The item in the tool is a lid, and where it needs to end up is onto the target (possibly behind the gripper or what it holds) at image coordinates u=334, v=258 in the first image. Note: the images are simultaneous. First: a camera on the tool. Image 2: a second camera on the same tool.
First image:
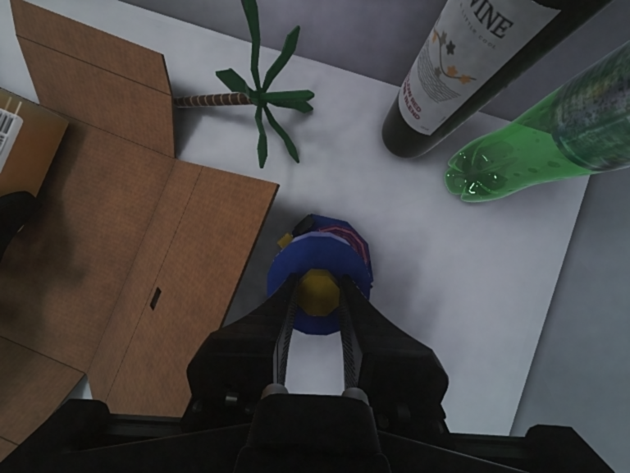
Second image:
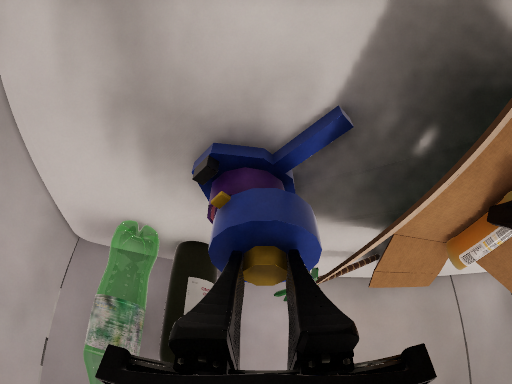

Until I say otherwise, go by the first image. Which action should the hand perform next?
Tilt the lid's back end 9.1° up in the image, pivoting on its leading end. Move the lid 14.5 mm right and 11.6 mm up in the image. Then guide it straight on.
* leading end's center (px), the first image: [318, 274]
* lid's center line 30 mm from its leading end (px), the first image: [318, 289]
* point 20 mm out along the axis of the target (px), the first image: [336, 261]
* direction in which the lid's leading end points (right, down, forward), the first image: [0.03, -0.14, 0.99]
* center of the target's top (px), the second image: [246, 218]
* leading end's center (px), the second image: [264, 226]
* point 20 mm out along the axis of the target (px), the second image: [245, 240]
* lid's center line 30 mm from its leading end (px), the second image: [265, 262]
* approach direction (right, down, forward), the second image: [0.02, -0.77, 0.64]
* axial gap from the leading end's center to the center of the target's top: 15.3 mm
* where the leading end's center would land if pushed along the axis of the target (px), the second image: [264, 208]
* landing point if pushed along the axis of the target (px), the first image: [318, 271]
